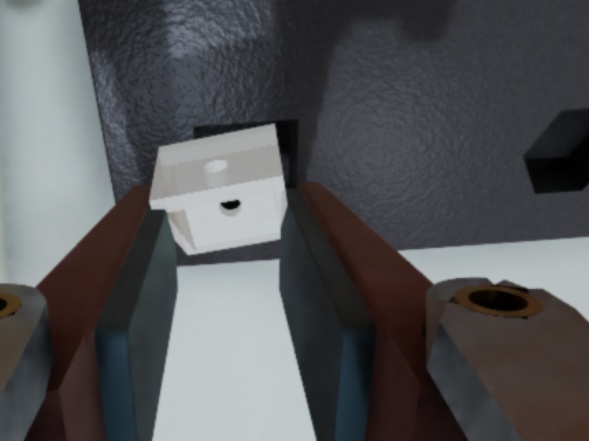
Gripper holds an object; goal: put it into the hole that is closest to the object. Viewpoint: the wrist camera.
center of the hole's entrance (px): x=247, y=175
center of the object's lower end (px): x=228, y=190
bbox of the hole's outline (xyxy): [192, 119, 298, 225]
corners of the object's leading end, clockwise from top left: x=158, y=146, x=274, y=123, x=290, y=230, x=188, y=248
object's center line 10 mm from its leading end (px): x=228, y=218
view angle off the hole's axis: 25°
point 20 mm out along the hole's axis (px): x=256, y=220
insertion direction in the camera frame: [-0.06, -0.65, 0.76]
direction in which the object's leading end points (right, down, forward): [0.00, -0.67, 0.74]
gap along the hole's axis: 16.6 mm
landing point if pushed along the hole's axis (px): x=223, y=155
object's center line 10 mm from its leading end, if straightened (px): x=231, y=216
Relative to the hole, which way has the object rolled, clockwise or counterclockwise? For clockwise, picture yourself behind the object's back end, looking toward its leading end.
counterclockwise
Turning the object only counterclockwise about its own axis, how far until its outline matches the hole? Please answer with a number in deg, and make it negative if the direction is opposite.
-9
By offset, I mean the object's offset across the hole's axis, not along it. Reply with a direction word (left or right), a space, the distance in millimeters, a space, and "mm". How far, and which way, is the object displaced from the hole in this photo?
left 4.2 mm
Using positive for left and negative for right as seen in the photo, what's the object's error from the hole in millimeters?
+4.2 mm
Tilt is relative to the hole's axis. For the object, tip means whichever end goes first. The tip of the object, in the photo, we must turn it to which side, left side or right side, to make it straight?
left
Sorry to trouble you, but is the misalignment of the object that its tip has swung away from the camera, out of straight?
No
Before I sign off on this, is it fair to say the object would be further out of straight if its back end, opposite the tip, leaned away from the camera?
Yes
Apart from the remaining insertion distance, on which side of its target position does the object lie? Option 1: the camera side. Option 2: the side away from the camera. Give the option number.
1
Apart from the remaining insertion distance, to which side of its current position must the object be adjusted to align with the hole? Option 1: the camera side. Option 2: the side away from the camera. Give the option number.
2
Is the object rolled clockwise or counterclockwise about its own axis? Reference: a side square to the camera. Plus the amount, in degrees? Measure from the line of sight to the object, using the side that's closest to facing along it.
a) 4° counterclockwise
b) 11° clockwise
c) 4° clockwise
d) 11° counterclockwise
d
